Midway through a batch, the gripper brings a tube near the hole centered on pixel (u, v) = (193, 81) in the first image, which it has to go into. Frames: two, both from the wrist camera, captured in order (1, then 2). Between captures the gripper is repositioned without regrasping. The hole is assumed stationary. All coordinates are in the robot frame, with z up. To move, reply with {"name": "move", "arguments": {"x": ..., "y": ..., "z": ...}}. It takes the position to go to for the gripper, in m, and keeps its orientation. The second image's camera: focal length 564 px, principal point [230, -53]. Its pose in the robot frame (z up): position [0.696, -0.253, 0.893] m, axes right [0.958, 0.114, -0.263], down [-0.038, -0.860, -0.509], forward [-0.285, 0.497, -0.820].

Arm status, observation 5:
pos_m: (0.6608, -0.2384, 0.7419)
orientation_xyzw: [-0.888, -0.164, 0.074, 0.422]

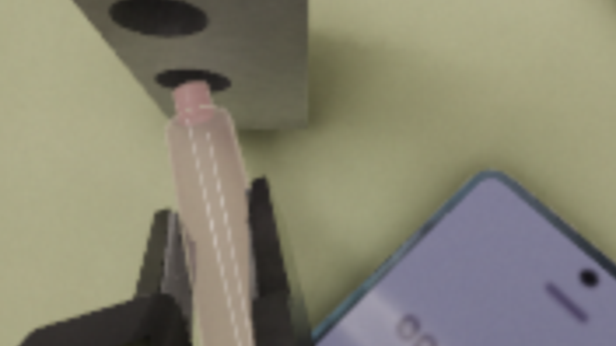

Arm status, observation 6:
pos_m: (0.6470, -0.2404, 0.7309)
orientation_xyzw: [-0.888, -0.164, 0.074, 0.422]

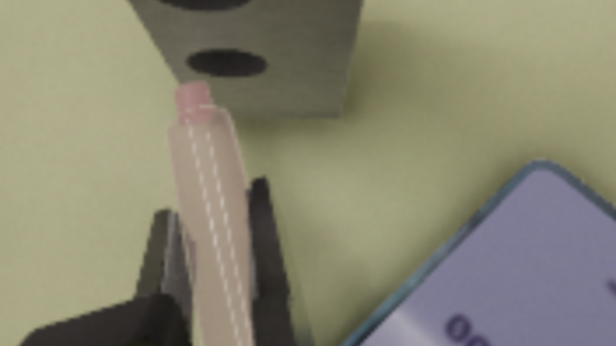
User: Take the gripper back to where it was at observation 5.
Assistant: {"name": "move", "arguments": {"x": 0.6608, "y": -0.2384, "z": 0.7419}}
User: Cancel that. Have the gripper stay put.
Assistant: {"name": "move", "arguments": {"x": 0.6470, "y": -0.2404, "z": 0.7309}}
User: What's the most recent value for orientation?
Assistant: [-0.888, -0.164, 0.074, 0.422]
